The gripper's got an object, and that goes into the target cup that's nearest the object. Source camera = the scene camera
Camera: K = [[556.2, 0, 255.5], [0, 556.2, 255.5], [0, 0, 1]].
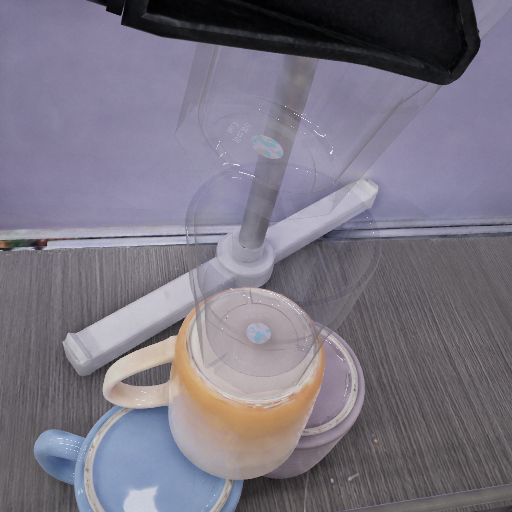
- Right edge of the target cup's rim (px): [374, 245]
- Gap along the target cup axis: 32.6 mm
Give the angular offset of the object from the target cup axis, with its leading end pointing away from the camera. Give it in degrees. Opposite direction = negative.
-5
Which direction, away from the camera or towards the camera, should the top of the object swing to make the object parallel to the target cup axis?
Towards
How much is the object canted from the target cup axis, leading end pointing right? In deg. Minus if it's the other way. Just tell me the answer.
-14
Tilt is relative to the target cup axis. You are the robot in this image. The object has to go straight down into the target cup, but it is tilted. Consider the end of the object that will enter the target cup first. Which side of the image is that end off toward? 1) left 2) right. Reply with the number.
1
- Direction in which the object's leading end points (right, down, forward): [-0.38, 0.63, 0.67]
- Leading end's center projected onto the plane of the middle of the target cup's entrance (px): [250, 218]
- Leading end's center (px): [261, 158]
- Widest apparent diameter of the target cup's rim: 183 px
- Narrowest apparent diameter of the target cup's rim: 131 px
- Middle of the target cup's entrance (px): [284, 226]
